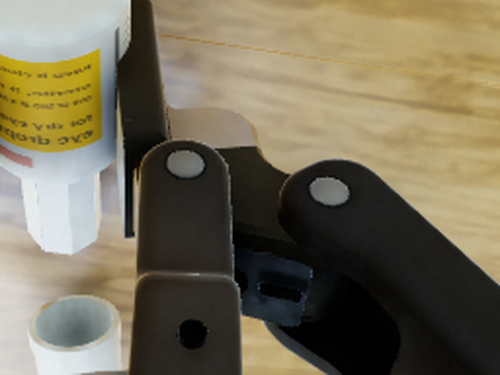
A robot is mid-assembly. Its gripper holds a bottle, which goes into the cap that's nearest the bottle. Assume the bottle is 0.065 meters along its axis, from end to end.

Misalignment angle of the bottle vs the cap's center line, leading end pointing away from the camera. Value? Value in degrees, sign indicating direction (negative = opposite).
24
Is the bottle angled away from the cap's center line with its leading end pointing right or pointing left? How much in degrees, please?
Left, 2°
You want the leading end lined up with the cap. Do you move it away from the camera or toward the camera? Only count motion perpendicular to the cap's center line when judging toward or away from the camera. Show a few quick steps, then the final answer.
Leading end at (64, 224), cap at (73, 321)
Gap along the axis ≈ 20.5 mm
Pushed straight in, it lands at (75, 304)
Its miss has a component of 16.8 px away from the camera
Scale that way ≈ 2.85 px/mm
Offset = 16.8 / 2.85 = 5.9 mm
Answer: Toward
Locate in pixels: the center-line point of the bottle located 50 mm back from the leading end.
(50, 47)
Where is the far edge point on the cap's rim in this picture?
(70, 298)
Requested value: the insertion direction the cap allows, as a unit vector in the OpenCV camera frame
[0.09, 0.85, 0.51]
